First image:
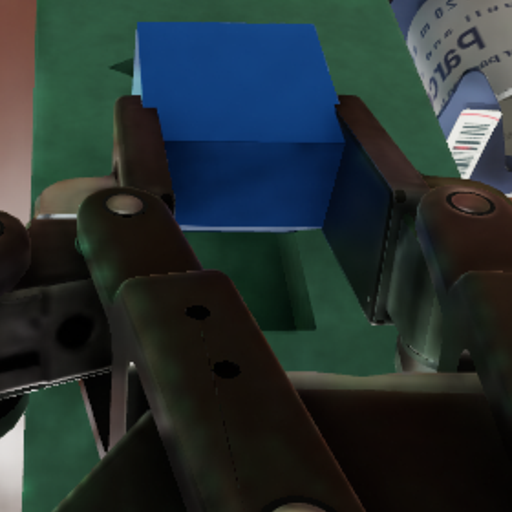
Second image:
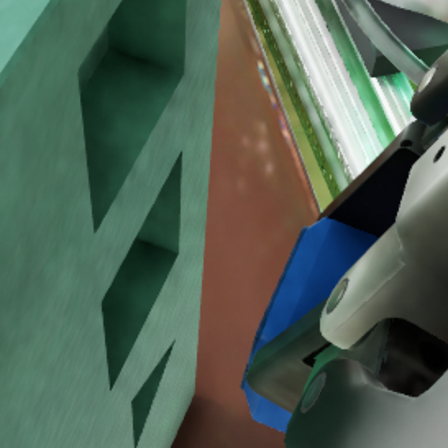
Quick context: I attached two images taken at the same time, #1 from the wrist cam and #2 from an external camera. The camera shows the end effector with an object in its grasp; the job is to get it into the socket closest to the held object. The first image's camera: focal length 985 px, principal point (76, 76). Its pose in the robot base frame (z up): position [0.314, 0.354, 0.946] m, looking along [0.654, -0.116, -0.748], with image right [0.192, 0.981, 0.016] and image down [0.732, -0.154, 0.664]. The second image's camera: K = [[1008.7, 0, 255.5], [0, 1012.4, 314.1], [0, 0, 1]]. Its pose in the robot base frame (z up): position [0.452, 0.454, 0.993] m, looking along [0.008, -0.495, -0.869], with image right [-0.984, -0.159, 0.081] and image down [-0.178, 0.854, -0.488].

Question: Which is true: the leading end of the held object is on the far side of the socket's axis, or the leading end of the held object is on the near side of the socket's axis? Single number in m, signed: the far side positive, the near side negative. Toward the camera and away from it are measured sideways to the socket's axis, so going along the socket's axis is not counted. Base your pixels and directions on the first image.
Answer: -0.0038
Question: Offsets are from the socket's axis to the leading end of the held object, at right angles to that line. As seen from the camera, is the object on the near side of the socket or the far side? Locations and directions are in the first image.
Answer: near
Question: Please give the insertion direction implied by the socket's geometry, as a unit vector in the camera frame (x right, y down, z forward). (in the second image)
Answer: [-0.93, -0.34, 0.10]
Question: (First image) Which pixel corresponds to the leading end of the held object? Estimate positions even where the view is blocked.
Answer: (221, 179)
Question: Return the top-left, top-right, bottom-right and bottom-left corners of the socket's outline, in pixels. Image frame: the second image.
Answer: (182, 149), (179, 253), (110, 392), (101, 302)
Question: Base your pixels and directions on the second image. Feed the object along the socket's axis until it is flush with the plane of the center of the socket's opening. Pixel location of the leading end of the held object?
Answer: (145, 262)
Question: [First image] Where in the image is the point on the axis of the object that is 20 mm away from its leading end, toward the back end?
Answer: (233, 94)
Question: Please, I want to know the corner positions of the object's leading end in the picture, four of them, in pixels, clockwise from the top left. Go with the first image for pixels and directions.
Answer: (142, 128), (284, 130), (310, 237), (149, 234)
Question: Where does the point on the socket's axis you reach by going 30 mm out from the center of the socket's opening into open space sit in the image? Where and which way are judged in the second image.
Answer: (286, 326)
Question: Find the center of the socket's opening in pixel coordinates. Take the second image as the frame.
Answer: (144, 275)
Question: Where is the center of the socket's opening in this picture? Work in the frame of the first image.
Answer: (208, 253)
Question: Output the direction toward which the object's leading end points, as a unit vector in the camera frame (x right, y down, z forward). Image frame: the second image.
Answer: [-0.92, -0.38, 0.06]
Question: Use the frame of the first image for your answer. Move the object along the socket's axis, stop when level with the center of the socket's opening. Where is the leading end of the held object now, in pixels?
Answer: (208, 268)
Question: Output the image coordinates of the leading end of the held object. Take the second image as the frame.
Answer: (271, 308)
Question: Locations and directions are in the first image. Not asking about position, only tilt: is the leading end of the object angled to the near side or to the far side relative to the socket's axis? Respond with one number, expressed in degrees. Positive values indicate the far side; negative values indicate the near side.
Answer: -3
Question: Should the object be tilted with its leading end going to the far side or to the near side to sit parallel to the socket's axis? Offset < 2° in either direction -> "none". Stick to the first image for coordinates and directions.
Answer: Far side
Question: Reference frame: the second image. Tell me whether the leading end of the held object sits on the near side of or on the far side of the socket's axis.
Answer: Near side
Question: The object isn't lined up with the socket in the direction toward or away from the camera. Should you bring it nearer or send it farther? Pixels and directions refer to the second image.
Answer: Farther
